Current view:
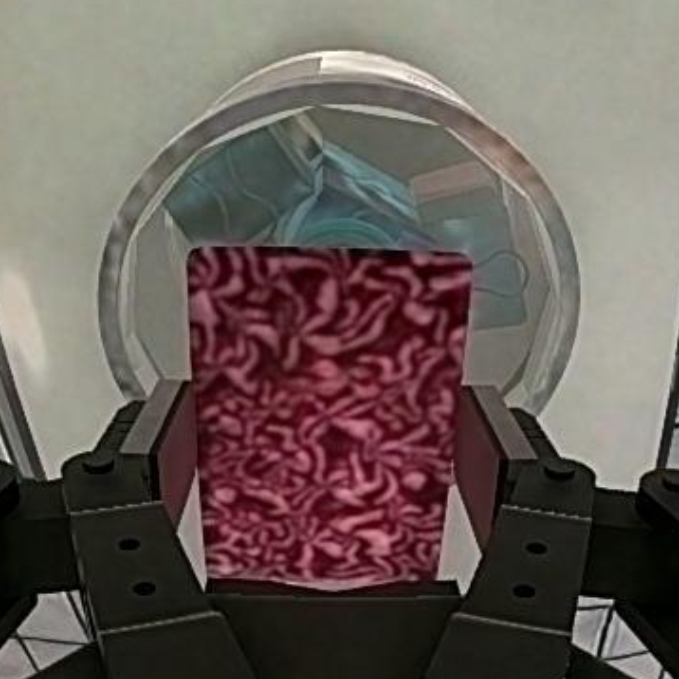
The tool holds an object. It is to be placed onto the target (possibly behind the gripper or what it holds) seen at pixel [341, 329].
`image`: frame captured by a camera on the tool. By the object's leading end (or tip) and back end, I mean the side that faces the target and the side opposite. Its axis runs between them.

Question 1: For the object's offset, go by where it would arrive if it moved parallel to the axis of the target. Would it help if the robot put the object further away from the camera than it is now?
No

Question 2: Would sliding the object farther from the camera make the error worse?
Yes

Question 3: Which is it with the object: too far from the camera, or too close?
Too far from the camera, 24 mm.

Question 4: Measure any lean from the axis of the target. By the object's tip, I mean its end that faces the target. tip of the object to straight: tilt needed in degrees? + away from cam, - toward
-5°

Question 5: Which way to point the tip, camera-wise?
Toward the camera.

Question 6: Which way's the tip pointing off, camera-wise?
Away from the camera.

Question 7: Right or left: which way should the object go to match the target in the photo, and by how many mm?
Right, 5 mm

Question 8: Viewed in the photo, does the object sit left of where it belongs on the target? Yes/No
Yes

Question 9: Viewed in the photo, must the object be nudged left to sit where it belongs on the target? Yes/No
No
